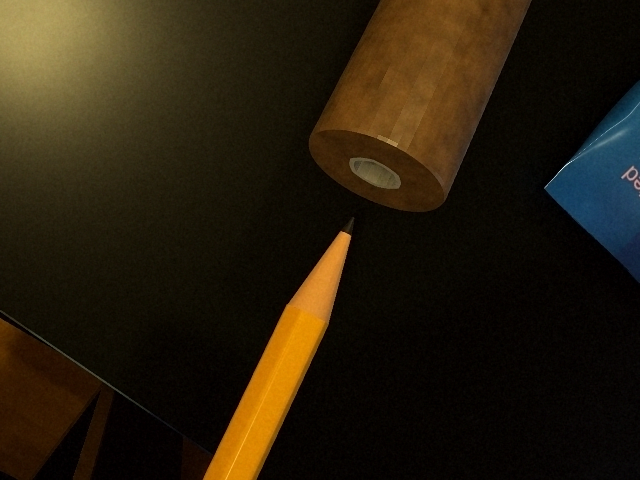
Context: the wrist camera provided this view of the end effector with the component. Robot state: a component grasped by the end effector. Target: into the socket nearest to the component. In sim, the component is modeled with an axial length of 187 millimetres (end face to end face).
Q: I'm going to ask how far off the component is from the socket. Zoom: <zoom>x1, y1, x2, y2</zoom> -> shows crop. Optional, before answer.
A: <zoom>200, 60, 520, 380</zoom>
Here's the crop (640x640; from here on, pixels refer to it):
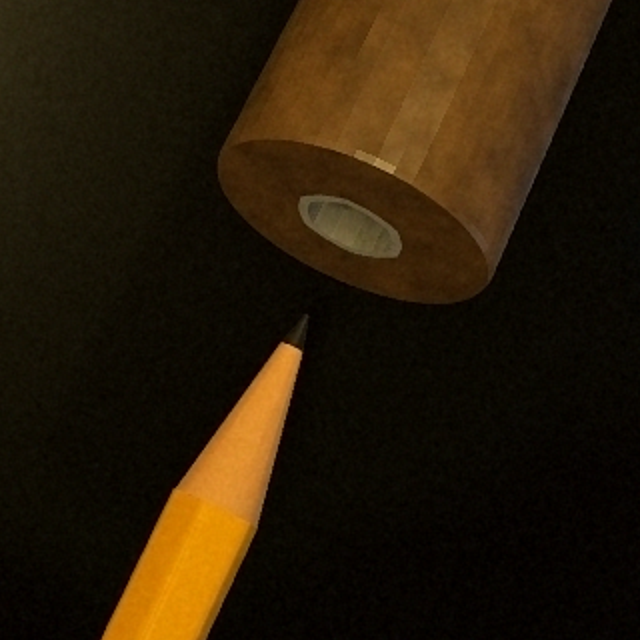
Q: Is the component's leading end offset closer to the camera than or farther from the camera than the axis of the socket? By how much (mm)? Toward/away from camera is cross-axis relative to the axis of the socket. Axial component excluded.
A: 4.1 mm closer
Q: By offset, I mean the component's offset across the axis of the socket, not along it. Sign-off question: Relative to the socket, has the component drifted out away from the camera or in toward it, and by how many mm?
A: In toward the camera, 4.1 mm
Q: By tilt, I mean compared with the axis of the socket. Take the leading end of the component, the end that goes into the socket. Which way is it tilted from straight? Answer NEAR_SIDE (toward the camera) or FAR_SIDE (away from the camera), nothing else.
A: NEAR_SIDE
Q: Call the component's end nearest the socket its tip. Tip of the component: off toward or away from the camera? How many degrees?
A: Toward, 7°
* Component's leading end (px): x=307, y=314
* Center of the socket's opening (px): x=349, y=227
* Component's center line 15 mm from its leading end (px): x=226, y=485
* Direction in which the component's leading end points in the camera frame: [0.43, -0.89, 0.16]
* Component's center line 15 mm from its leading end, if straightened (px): x=227, y=482
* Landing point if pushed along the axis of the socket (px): x=357, y=208
